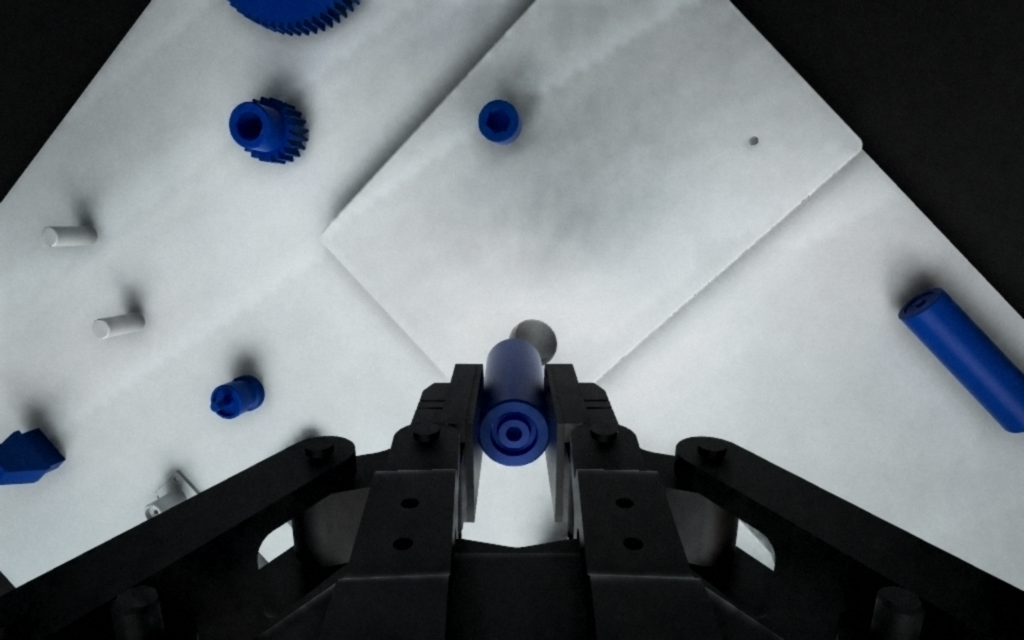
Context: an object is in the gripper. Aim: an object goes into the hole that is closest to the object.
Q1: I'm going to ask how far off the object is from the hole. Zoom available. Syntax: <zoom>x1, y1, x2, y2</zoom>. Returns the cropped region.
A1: <zoom>420, 220, 640, 440</zoom>
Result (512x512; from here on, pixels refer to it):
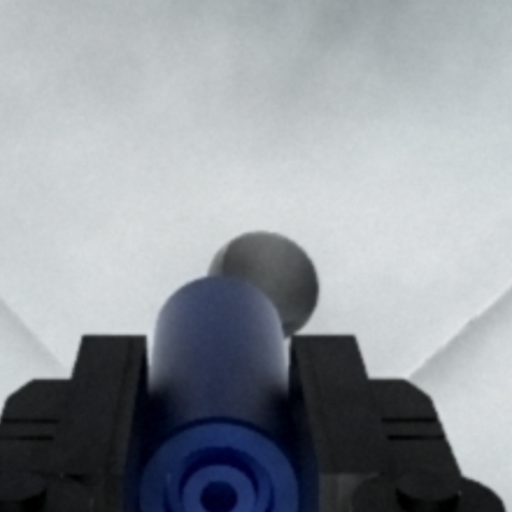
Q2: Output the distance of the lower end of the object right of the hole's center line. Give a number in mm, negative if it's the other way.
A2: 0
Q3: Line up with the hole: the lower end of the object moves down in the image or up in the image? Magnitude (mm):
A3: 0 mm
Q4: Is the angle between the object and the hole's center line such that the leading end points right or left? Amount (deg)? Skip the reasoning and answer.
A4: left, 10.1°
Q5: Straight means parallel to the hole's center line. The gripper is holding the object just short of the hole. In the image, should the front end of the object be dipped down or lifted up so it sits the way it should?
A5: down
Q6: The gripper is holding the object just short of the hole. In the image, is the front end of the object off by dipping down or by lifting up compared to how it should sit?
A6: up
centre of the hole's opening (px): (261, 287)
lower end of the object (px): (218, 336)
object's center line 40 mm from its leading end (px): (218, 462)
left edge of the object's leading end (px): (154, 337)
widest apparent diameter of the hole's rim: 114 px
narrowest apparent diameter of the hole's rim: 109 px
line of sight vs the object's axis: 18.5°
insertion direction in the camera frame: [0.18, -0.15, 0.97]
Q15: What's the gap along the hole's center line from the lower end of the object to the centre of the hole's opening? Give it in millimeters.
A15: Hard to tell when looking along the axis: probably 15 to 39 mm. A look from the side would help.
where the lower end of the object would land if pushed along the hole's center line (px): (258, 287)
